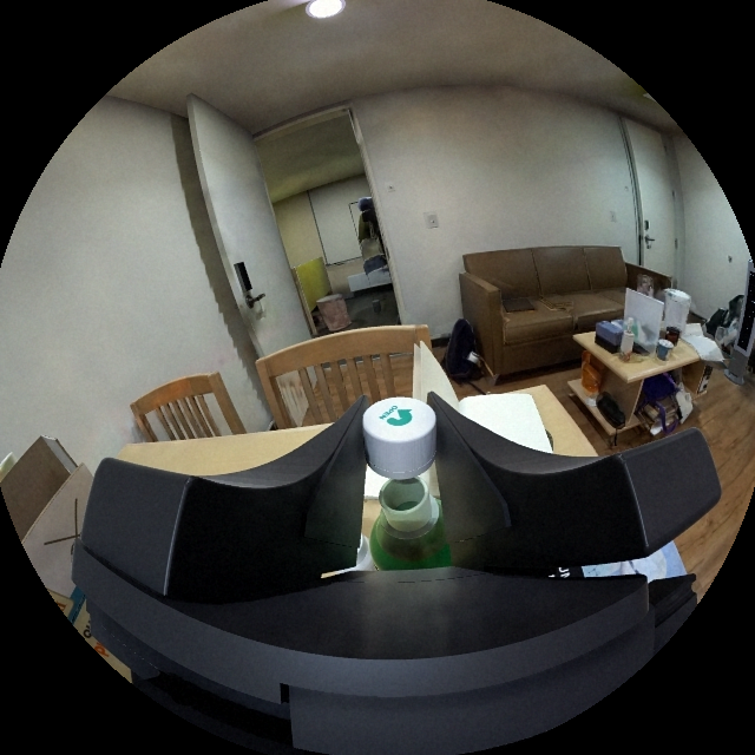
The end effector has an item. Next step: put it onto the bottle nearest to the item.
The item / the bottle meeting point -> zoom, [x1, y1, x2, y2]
[350, 390, 500, 540]
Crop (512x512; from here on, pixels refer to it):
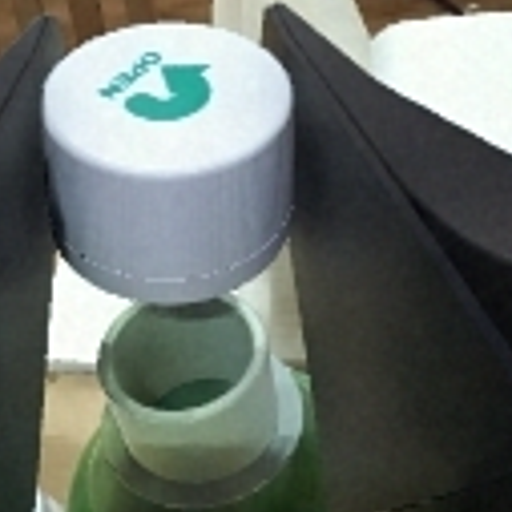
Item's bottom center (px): (170, 214)
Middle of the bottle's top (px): (180, 349)
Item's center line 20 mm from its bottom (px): (166, 92)
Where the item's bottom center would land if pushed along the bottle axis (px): (200, 328)
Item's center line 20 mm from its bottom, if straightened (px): (139, 97)

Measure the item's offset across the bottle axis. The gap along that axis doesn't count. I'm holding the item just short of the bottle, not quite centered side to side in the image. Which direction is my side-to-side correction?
Leftward.

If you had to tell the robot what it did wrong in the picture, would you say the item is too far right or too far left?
I'd say it's too far right.

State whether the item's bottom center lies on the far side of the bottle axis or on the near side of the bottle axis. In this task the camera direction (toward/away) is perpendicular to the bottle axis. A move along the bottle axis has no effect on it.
Far side

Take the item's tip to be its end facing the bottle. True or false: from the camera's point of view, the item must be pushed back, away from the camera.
False

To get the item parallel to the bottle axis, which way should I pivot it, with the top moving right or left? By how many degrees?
Left, 9°

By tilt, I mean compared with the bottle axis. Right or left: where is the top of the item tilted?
right
